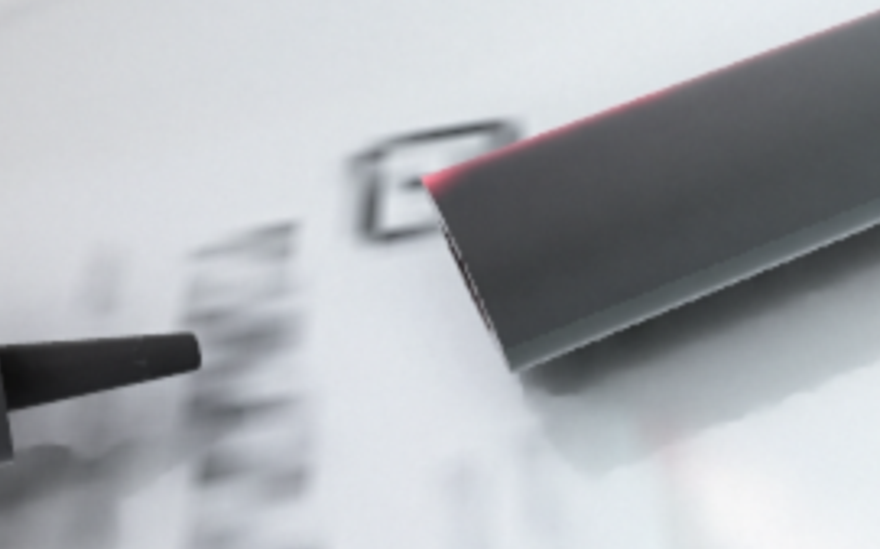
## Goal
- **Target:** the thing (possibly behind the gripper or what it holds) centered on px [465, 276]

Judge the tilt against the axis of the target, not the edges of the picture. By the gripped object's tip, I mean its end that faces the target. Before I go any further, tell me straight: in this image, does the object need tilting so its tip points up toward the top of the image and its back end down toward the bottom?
Yes

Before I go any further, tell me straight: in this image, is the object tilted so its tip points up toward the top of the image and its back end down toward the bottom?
No

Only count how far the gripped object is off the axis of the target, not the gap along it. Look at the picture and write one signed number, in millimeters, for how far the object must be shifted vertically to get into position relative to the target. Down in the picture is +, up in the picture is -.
+2.0 mm

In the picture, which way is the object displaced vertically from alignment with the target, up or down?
Up

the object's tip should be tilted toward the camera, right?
yes

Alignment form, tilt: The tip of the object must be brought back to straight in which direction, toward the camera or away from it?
The tip must be brought back 12° toward the camera.

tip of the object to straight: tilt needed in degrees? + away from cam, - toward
-12°
